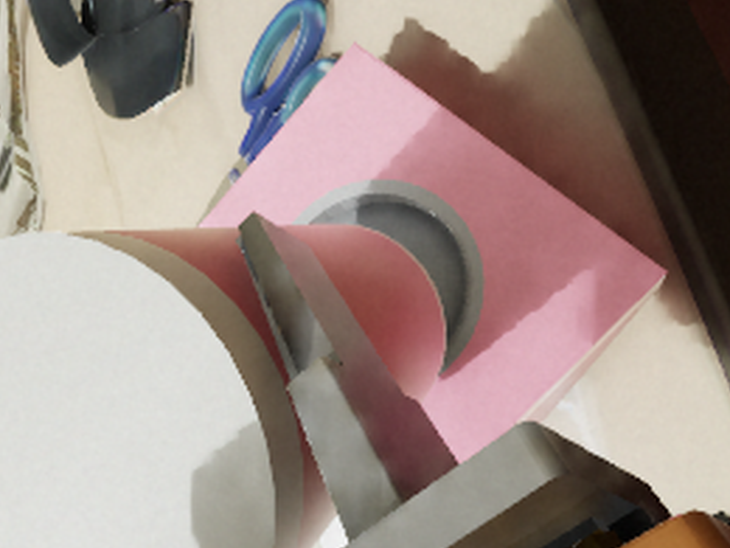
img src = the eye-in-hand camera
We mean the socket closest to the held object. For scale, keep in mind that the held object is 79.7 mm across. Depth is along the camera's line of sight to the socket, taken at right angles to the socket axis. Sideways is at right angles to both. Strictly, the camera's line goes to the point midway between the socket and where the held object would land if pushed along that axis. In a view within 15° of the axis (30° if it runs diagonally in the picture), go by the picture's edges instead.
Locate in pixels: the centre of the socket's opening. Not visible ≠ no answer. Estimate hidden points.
[368, 286]

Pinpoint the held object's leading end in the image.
[337, 329]

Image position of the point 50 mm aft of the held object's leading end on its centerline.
[290, 353]

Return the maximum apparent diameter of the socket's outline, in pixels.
193 px

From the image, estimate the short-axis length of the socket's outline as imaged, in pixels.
183 px

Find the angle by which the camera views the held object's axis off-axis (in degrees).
19°

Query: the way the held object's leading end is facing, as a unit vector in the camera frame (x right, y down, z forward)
[0.39, -0.07, 0.92]

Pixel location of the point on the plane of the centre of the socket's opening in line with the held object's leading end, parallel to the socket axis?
[362, 337]

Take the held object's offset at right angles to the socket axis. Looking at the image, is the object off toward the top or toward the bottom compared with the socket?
It's off toward the bottom of the image.

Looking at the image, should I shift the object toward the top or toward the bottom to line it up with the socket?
Shift it toward the top of the image.

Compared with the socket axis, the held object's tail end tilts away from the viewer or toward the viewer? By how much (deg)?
toward, 7°

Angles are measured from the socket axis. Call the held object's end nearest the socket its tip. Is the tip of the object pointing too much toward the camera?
No
